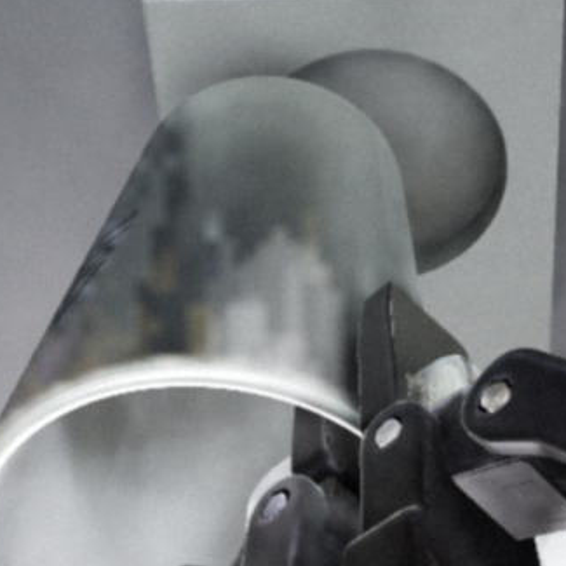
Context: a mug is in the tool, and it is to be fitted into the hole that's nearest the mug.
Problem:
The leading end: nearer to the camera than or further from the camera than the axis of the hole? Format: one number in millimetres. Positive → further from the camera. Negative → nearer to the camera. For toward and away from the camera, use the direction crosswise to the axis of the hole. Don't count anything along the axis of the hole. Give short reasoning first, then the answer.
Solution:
Leading end at (271, 191), hole at (374, 171)
Gap along the axis ≈ 10.6 mm
Pushed straight in, it lands at (275, 172)
Its miss has a component of 14.2 px further from the camera
Scale that way ≈ 3.25 px/mm
Offset = 14.2 / 3.25 = 4.4 mm
Answer: +4.4
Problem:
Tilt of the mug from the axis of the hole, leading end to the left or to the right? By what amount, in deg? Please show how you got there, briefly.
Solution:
Leading end at (271, 191)
50 mm back along its center line: (252, 304)
If it were straight, that would be at (247, 303)
The difference has a component of 5.0 px to the right
At about 4.46 px/mm, that's 5.0 / 4.46 = 1.1 mm
Its back end leans asin(1.1 / 50) = 1° that way, so its leading end points to the left
Answer: 1° left
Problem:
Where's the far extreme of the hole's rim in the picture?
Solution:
(356, 279)
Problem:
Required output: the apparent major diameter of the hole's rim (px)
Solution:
265
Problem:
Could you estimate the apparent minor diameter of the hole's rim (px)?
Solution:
230
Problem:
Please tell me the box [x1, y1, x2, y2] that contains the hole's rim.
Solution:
[242, 48, 507, 281]
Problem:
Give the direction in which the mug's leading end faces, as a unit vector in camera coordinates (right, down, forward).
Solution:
[0.04, -0.50, 0.86]
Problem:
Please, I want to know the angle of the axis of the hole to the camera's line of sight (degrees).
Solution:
29
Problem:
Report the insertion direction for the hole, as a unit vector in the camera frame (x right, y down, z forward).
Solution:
[0.06, -0.50, 0.86]
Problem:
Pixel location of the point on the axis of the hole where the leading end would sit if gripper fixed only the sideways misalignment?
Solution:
(372, 191)
